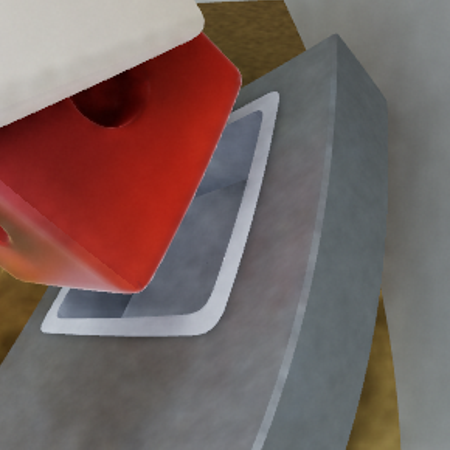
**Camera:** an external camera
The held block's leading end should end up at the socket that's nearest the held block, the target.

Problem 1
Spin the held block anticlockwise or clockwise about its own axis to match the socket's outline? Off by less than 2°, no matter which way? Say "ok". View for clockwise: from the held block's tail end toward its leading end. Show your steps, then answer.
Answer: Across its leading end, its midline runs from [71, 292] to [176, 110]
Matched to the socket, that would run from [80, 292] to [167, 114]
So it's rolled about 8° clockwise
=> anticlockwise
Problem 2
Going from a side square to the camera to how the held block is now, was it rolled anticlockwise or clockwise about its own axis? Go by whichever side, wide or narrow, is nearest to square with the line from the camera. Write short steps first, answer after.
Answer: Across its leading end, its midline runs from [71, 292] to [176, 110]
Square to the camera, that would run from [53, 278] to [204, 105]
So it's rolled about 28° anticlockwise
=> anticlockwise
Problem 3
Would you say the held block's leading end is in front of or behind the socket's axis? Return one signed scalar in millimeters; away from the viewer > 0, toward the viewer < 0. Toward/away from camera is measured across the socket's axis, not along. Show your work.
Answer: Leading end at [131, 193], socket at [158, 221]
Gap along the axis ≈ 12.5 mm
Pushed straight in, it lands at [185, 240]
Its miss has a component of 32.6 px toward the viewer
Scale that way ≈ 2.91 px/mm
Offset = 32.6 / 2.91 = 11.2 mm
=> -11.2
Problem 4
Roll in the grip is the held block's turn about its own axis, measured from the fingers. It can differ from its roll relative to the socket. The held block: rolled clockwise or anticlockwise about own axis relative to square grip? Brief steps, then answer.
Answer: Across its leading end, its midline runs from [71, 292] to [176, 110]
Square in the fingers, that would run from [80, 292] to [167, 114]
So it's rolled about 8° clockwise
=> clockwise
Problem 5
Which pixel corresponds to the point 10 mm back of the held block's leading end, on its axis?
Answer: [82, 151]
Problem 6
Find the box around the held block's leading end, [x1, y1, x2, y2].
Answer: [22, 76, 251, 301]
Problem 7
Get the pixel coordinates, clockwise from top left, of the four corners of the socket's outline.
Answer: [131, 169], [265, 105], [204, 313], [52, 318]
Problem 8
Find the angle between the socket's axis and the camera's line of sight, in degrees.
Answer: 62°
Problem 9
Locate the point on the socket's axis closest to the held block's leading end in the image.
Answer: [108, 179]
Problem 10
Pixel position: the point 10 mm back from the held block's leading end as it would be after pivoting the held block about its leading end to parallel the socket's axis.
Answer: [81, 151]
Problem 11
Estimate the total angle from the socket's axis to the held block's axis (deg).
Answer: 0°
